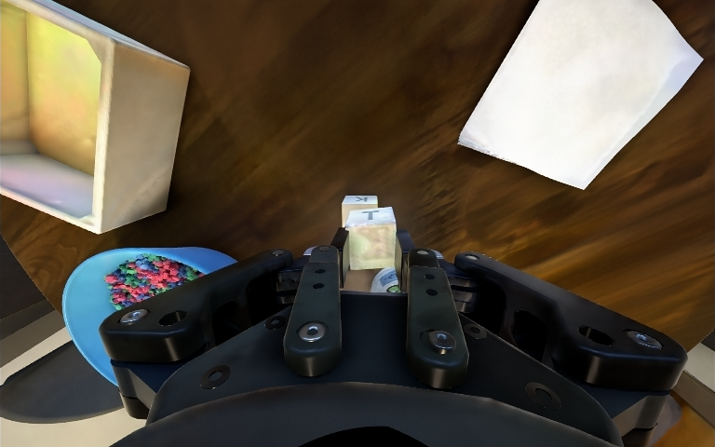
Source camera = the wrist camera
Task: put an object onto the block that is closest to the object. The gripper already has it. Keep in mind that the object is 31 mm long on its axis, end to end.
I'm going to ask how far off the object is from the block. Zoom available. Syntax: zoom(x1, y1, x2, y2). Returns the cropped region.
zoom(310, 180, 410, 280)
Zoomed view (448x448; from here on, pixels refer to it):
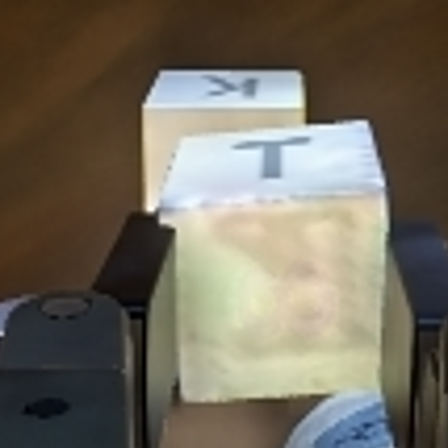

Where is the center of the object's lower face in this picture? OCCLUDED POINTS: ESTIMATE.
[280, 216]

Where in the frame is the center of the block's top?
[222, 182]

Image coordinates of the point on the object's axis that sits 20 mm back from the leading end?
[280, 266]

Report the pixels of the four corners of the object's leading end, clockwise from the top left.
[175, 135], [369, 118], [380, 293], [197, 307]

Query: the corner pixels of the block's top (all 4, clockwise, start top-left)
[140, 103], [305, 106], [301, 257], [144, 254]

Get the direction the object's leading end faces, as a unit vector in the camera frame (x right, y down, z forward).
[0.06, -0.34, 0.94]

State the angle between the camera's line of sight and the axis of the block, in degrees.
19.2°

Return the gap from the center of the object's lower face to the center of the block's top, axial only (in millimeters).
27.1 mm

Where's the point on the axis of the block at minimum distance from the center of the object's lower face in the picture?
[213, 236]

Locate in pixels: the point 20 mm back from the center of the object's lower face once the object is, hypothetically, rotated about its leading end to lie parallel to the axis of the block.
[279, 265]

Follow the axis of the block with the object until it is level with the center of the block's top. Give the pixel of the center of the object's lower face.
[281, 164]

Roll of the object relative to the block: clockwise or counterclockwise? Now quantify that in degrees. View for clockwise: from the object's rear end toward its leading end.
counterclockwise, 6.2°

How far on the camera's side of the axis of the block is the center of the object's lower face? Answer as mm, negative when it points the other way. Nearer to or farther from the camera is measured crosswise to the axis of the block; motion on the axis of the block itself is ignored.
4.6

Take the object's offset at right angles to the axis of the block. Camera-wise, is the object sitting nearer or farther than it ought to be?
nearer
